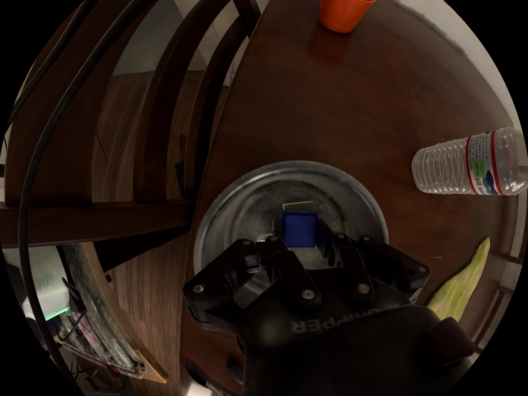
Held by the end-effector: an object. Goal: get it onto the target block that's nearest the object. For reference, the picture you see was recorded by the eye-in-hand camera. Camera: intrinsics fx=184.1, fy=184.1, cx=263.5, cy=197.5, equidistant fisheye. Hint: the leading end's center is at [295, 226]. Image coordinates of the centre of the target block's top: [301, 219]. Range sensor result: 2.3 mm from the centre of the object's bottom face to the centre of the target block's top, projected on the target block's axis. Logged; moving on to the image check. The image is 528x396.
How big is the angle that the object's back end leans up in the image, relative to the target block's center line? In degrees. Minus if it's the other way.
0
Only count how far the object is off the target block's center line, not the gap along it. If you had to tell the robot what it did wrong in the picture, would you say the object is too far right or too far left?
I'd say it's too far left.
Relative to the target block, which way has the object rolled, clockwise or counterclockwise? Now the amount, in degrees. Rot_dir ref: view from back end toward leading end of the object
8° clockwise
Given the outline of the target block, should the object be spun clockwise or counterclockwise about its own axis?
counterclockwise
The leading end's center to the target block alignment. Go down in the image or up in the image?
up
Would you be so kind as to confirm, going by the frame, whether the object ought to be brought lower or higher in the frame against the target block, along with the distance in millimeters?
Higher, 6.3 mm
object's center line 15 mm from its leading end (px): [298, 229]
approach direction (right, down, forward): [0.02, -0.04, 1.00]
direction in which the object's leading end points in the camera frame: [-0.02, -0.04, 1.00]
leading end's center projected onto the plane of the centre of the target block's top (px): [294, 225]
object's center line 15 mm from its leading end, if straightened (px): [297, 229]
